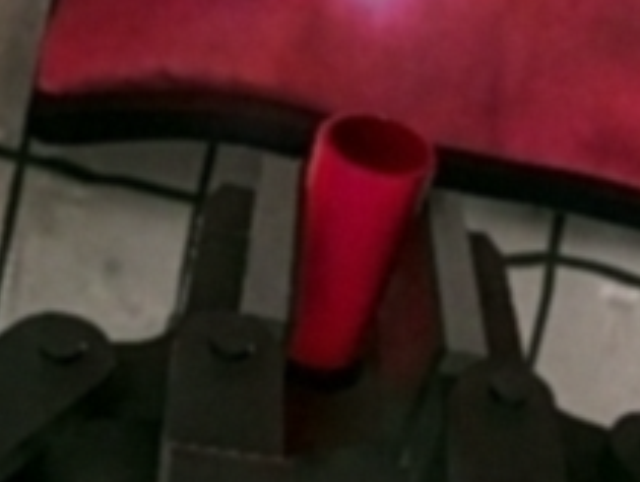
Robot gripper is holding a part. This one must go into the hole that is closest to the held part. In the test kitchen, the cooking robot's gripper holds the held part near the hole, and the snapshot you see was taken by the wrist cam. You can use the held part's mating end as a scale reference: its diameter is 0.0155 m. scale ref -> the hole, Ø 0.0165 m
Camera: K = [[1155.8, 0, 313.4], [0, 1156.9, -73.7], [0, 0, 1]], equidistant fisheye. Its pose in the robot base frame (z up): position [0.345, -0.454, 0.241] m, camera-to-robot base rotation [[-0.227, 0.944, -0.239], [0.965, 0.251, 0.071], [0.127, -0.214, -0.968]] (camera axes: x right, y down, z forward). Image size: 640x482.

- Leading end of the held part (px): [316, 340]
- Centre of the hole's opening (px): [312, 357]
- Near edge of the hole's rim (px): [302, 387]
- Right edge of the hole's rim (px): [364, 374]
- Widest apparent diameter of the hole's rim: 108 px
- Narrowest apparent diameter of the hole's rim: 60 px
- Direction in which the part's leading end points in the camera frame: [-0.23, 0.90, 0.36]
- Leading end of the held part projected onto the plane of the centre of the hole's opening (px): [311, 356]
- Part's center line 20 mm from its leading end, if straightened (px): [352, 232]

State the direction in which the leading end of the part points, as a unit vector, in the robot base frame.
[0.82, 0.03, -0.57]

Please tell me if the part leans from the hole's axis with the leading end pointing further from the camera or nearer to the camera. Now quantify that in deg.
7 degrees further

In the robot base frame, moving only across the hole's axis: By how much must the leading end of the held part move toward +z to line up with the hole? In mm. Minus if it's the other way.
0

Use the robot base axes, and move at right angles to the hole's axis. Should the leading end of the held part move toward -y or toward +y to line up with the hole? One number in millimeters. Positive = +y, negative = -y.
0

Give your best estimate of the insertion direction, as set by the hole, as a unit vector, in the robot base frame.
[0.88, 0.00, -0.47]

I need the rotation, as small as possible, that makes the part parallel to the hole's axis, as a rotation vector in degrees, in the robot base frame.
[-1, -7, -2]

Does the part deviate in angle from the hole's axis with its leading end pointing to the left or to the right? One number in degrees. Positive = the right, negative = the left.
1
